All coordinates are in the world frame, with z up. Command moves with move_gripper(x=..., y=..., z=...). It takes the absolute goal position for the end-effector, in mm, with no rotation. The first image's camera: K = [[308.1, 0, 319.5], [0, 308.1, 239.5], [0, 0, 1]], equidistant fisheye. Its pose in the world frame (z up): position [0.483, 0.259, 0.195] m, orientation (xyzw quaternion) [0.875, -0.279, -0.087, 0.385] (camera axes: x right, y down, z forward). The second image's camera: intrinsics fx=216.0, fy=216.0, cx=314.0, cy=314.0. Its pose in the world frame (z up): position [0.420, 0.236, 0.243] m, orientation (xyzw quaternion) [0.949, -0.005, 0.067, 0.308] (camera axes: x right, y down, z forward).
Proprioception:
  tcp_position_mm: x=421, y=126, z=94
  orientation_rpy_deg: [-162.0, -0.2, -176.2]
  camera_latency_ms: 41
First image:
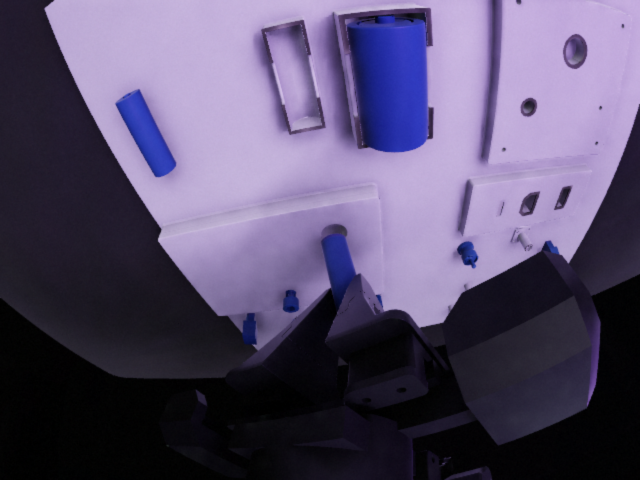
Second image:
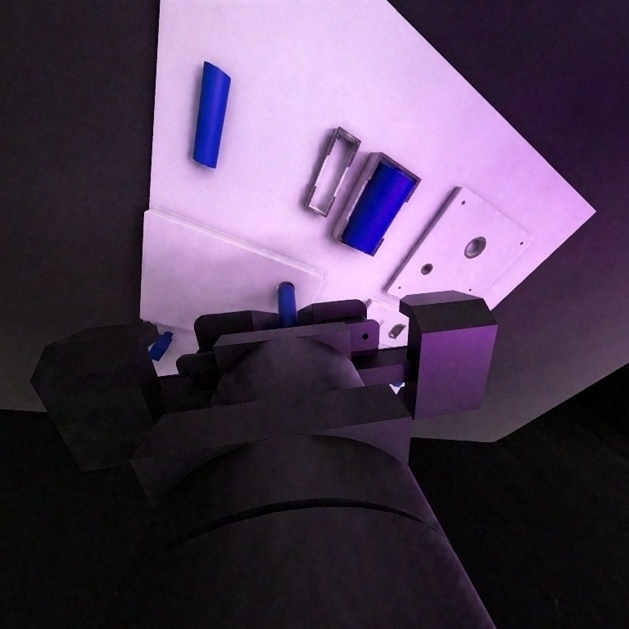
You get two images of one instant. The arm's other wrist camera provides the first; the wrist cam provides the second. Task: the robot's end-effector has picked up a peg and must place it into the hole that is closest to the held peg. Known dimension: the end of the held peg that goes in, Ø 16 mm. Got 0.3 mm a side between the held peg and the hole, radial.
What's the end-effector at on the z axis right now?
94
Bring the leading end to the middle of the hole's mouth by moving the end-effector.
move_gripper(x=421, y=123, z=86)
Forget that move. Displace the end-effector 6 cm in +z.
move_gripper(x=421, y=126, z=154)
